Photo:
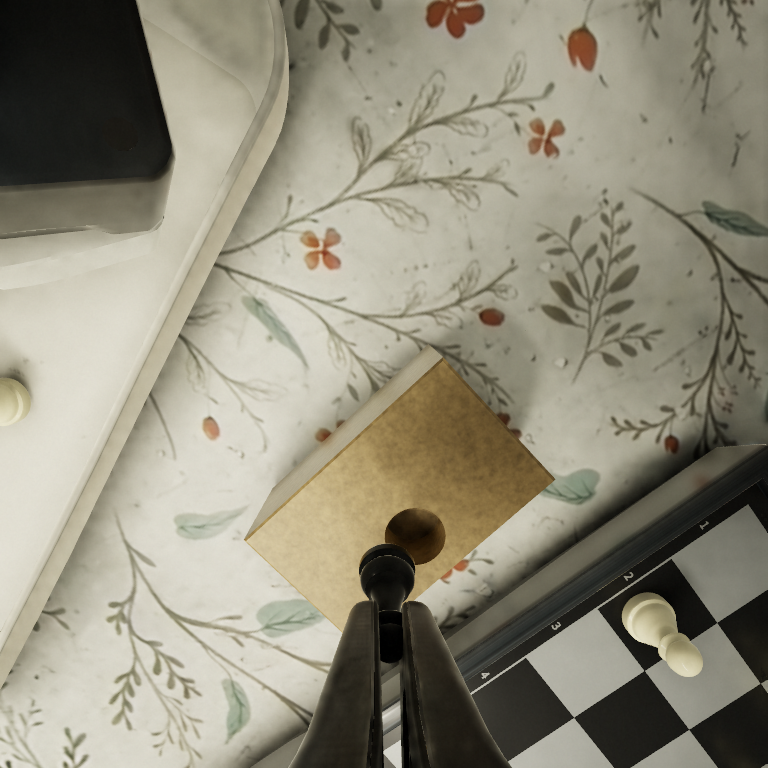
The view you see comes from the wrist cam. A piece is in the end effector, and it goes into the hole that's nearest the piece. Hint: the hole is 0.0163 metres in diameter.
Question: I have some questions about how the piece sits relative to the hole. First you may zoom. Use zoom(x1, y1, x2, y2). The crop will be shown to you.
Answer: zoom(160, 340, 490, 670)
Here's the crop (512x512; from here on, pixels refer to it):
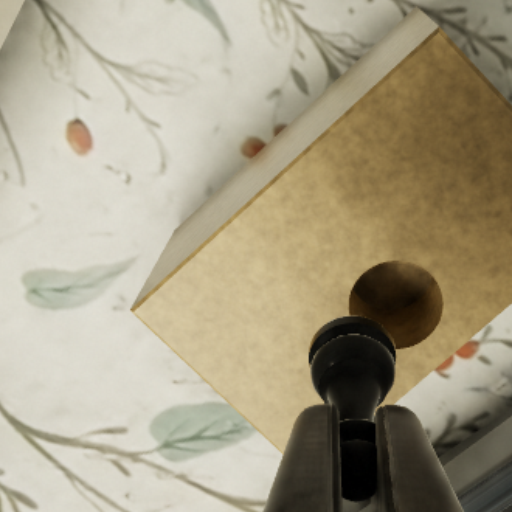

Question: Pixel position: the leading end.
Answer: [352, 349]

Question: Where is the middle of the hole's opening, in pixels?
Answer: [395, 305]

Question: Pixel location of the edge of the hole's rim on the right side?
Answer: [443, 300]

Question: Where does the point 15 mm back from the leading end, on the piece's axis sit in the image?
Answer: [355, 432]

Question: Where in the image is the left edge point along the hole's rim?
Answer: [348, 309]

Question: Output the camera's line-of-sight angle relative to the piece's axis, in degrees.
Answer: 40°

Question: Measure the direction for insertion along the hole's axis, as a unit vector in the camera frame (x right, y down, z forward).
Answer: [-0.01, -0.17, 0.99]

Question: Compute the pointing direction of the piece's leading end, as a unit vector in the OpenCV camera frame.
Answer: [-0.02, -0.33, 0.94]

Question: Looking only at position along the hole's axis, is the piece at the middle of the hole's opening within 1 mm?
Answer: no

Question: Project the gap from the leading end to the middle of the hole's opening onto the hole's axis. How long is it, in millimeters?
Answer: 22.4 mm

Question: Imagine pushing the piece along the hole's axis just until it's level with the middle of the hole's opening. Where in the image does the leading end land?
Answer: [349, 280]

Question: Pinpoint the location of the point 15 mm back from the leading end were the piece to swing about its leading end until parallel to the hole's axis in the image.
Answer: [354, 414]

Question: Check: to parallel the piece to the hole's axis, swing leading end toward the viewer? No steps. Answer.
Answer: no

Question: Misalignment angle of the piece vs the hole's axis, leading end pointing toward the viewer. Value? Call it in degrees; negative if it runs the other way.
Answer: 10

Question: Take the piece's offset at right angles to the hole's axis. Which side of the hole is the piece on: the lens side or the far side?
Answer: the lens side

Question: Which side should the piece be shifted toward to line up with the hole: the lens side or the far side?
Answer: the far side
